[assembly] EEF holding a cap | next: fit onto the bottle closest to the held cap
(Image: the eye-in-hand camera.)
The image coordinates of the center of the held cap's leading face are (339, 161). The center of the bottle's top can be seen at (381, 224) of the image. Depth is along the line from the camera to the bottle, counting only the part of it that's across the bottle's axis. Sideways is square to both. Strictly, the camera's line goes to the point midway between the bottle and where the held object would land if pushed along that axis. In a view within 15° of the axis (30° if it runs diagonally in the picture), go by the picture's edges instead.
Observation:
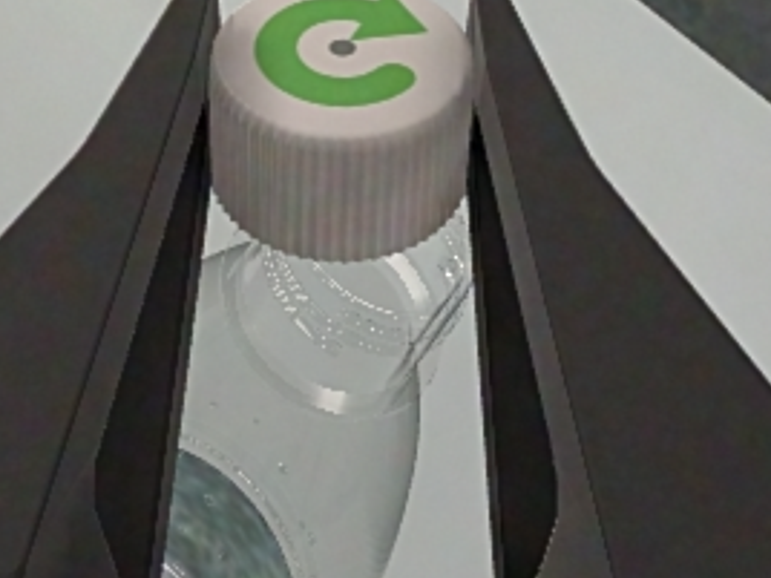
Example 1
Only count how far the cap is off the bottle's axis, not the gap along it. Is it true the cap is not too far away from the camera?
Yes
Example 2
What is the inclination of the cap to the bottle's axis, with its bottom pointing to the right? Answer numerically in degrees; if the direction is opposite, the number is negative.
+21
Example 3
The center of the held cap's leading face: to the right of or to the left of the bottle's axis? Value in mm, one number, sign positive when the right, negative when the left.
-8.6
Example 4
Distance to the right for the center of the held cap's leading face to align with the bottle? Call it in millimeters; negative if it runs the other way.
+8.6
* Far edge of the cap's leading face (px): (385, 83)
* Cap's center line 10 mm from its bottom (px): (341, 95)
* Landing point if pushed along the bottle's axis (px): (298, 230)
